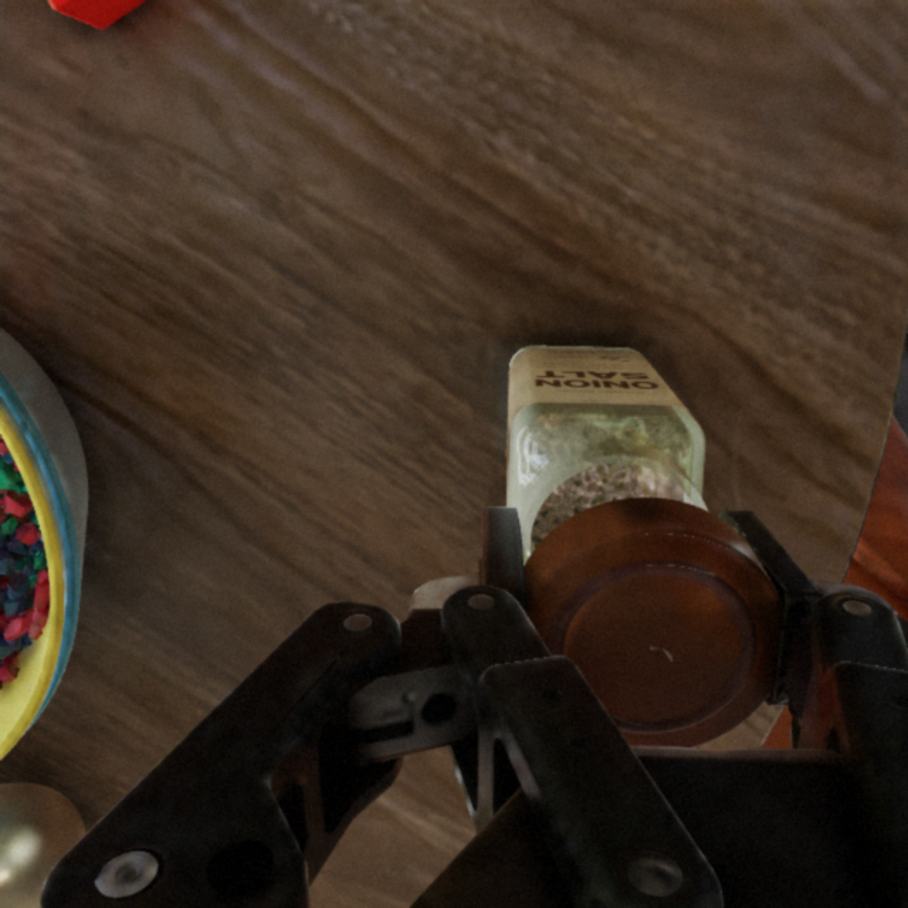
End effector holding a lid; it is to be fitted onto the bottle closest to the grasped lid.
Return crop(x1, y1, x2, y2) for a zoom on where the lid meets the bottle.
crop(430, 400, 860, 830)
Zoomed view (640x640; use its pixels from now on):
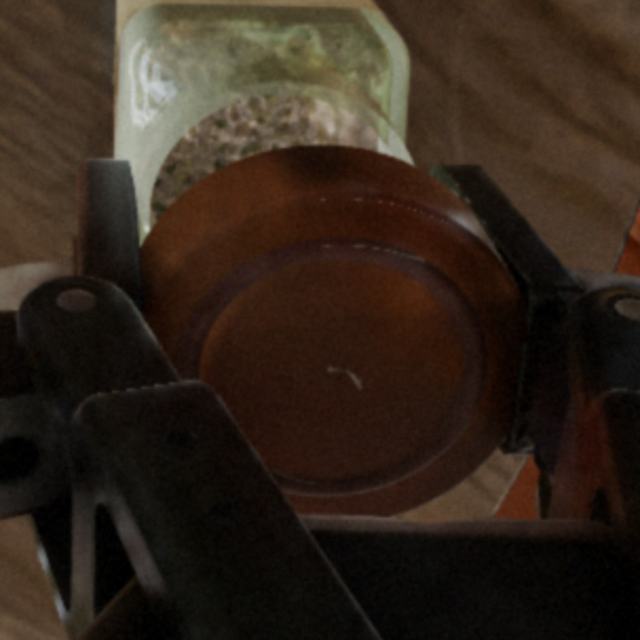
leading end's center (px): (311, 312)
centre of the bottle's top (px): (277, 215)
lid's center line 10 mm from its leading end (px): (326, 361)
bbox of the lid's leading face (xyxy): [124, 143, 501, 463]
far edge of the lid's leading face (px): (356, 458)
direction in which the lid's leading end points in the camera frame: [0.03, -0.37, 0.93]
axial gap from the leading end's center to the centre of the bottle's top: 21 mm
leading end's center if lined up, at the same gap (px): (299, 287)
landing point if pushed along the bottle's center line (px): (287, 238)
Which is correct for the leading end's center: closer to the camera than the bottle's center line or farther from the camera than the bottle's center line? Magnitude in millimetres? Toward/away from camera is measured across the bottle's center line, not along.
4 mm farther
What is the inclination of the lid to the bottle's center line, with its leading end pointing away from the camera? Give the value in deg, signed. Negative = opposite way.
-4
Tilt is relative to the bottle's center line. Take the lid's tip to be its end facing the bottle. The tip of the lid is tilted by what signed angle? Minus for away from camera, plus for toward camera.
+4°
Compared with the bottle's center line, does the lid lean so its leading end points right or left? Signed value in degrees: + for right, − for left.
0
